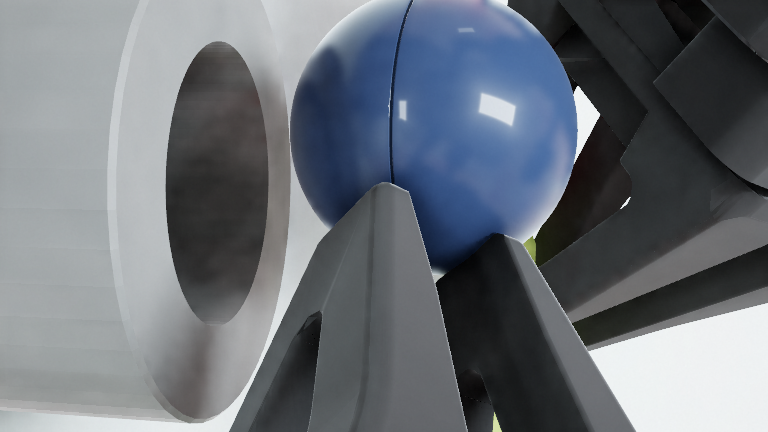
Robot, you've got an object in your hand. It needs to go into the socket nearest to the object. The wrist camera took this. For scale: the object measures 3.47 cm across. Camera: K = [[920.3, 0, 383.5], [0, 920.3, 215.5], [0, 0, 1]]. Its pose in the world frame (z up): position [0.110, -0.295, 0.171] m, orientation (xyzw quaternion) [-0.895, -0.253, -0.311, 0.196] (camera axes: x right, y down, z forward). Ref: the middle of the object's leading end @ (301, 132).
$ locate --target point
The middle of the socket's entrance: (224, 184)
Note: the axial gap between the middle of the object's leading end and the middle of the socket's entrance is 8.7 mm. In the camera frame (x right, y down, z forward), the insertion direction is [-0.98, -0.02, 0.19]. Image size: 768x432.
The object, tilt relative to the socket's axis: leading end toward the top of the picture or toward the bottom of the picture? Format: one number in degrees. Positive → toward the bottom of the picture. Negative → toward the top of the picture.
0
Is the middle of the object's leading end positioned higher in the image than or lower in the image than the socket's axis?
Higher
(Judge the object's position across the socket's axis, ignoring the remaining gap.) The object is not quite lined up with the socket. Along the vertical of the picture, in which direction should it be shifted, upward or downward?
Downward
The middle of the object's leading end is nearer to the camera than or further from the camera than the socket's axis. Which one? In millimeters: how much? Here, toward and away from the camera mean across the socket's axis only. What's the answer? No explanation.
4 mm further
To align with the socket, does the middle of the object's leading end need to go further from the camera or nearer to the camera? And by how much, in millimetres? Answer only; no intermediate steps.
4 mm nearer
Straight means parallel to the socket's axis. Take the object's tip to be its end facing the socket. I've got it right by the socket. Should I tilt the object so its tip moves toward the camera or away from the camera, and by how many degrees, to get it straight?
Tip toward the camera, 7°
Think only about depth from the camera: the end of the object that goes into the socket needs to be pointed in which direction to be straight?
Toward the camera
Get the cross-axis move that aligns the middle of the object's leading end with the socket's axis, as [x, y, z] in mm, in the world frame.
[1.7, -7.7, 0.8]
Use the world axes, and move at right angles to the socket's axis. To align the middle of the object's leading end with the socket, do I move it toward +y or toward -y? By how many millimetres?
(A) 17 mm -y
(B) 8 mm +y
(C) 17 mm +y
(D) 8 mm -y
D
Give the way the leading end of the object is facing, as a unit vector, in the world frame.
[-0.52, -0.14, -0.84]
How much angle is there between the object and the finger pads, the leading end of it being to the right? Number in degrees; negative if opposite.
-45
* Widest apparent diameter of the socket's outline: 285 px
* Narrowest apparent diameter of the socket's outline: 103 px
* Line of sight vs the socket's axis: 69°
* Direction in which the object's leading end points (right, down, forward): [-0.95, -0.03, 0.30]
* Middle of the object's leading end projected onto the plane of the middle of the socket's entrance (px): (236, 132)
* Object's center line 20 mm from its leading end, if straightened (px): (456, 133)
